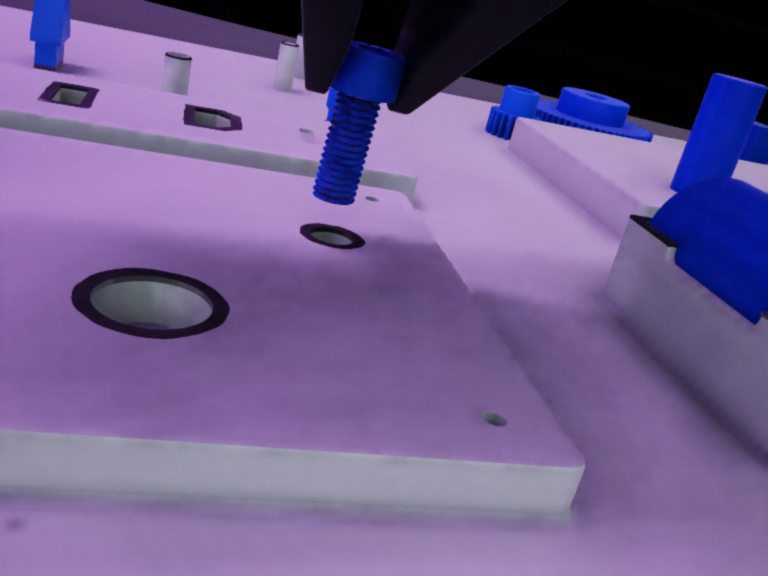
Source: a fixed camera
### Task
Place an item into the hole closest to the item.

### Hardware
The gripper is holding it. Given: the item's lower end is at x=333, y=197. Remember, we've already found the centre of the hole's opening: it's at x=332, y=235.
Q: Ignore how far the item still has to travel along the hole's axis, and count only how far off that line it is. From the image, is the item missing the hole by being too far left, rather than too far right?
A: Yes
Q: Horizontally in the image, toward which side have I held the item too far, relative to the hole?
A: The left.
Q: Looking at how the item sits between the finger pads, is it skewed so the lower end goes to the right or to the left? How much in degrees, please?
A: right, 1°
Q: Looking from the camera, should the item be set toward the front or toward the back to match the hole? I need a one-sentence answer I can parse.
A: It should be set toward the back.
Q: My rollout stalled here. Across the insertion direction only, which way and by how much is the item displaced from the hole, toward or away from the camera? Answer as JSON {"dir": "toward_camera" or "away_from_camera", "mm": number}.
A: {"dir": "toward_camera", "mm": 3}
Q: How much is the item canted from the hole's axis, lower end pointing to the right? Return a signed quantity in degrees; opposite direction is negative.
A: -2
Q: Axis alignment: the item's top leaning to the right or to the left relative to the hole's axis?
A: right
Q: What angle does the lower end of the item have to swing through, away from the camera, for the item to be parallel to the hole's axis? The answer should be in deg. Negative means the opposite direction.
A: 1
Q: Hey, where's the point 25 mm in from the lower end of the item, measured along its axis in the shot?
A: x=364, y=65
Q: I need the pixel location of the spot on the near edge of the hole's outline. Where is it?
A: x=330, y=243
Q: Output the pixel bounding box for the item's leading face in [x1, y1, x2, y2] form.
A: [311, 189, 354, 205]
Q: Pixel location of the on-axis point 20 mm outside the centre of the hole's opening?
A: x=352, y=137
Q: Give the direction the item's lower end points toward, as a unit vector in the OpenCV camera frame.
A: [-0.25, 0.90, 0.37]
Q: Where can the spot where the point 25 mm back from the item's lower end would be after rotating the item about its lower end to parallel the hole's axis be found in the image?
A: x=360, y=64
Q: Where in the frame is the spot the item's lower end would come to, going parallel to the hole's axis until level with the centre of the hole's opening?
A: x=324, y=238
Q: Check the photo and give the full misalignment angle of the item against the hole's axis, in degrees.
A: 2°
